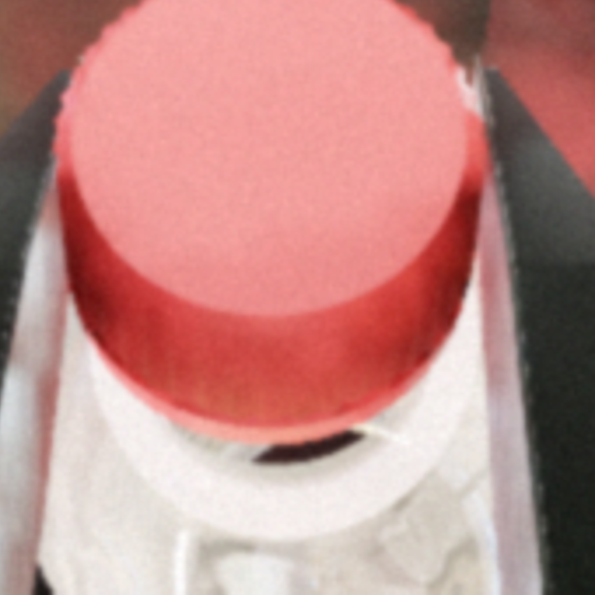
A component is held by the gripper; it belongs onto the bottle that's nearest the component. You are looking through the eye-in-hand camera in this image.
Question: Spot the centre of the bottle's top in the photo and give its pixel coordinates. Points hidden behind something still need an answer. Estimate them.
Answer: (282, 326)

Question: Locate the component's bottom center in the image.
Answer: (269, 246)

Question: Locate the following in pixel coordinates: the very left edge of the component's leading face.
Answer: (68, 243)

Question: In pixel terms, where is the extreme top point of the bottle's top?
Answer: (282, 136)

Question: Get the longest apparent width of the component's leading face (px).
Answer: 402

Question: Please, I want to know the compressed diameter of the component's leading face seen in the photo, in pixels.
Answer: 371

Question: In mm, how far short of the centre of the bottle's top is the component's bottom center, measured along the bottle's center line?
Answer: Unclear from nearly end-on: about 5 to 23 mm. A look from the side would settle it.

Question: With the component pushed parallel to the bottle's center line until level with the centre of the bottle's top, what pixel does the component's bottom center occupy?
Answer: (280, 299)

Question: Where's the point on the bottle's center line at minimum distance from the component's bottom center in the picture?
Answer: (271, 275)

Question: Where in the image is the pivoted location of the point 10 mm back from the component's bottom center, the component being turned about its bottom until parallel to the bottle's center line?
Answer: (261, 209)

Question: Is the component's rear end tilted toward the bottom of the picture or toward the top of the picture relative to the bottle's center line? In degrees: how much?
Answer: 12° up

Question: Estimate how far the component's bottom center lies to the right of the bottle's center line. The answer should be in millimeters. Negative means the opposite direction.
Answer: -0.2

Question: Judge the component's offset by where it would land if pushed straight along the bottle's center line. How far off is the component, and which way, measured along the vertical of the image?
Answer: 2.2 mm toward the top

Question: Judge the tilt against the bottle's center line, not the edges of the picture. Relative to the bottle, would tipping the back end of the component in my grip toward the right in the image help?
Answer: No
